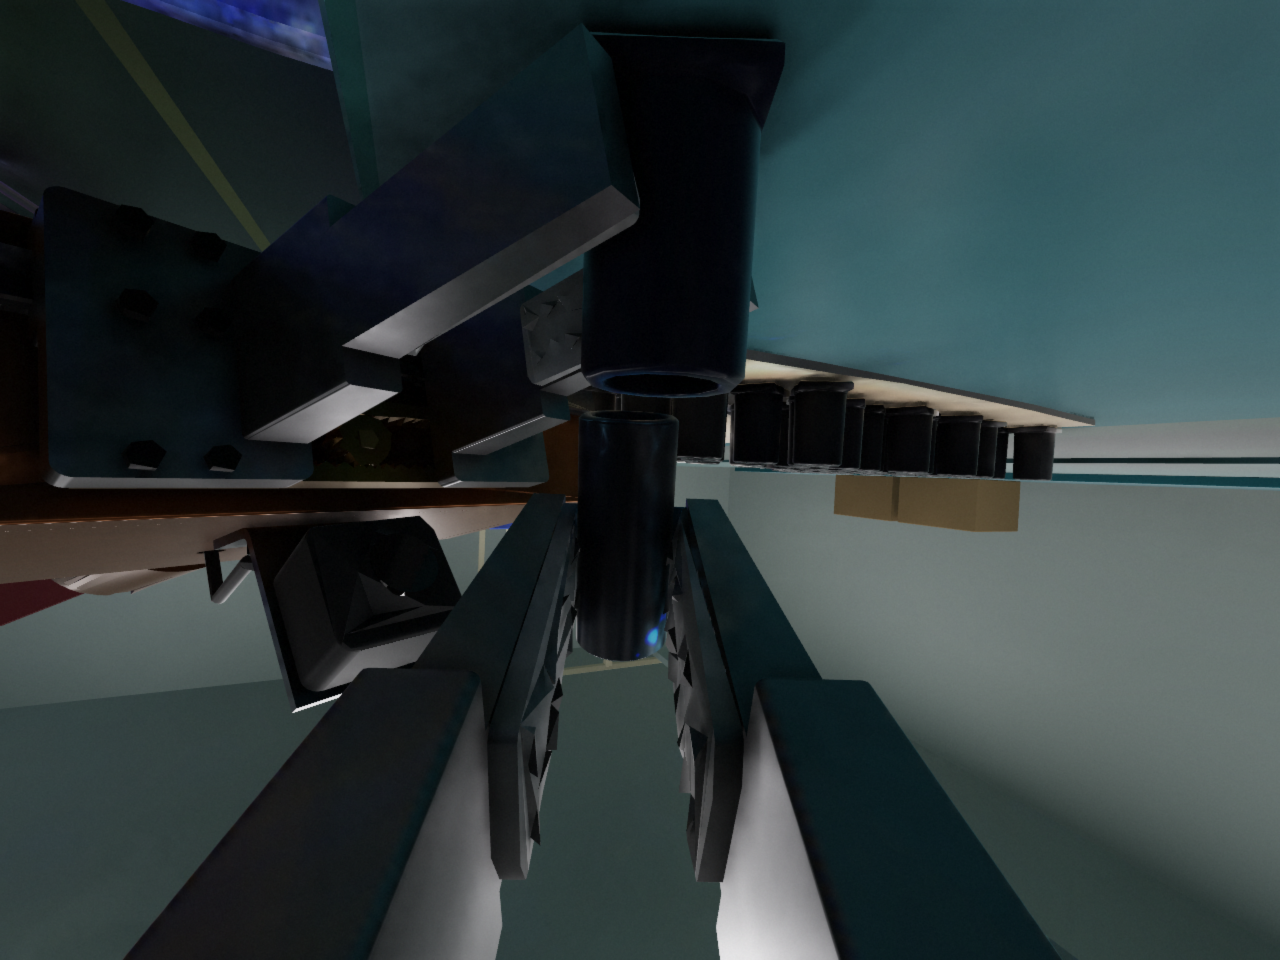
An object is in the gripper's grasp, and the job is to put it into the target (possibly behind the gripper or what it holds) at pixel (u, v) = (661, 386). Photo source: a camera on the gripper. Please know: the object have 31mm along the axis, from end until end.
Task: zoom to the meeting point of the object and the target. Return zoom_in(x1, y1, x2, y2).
zoom_in(440, 270, 860, 690)
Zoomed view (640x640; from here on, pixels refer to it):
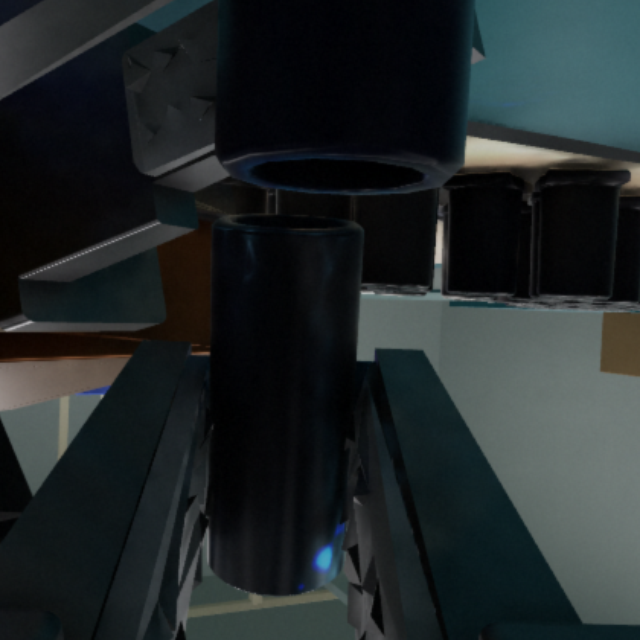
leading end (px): x=288, y=221
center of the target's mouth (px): x=337, y=176
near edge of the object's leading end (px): x=285, y=230
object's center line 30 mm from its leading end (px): x=276, y=549
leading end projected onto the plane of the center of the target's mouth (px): x=290, y=181

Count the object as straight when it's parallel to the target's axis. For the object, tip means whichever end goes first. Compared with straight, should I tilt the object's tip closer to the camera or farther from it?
Farther from the camera.

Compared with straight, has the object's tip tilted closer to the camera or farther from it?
Closer to the camera.

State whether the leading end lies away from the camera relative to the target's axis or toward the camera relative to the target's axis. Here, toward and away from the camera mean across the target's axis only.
away

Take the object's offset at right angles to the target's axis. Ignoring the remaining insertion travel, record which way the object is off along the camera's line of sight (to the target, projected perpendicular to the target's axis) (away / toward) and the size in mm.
Away, 3.0 mm
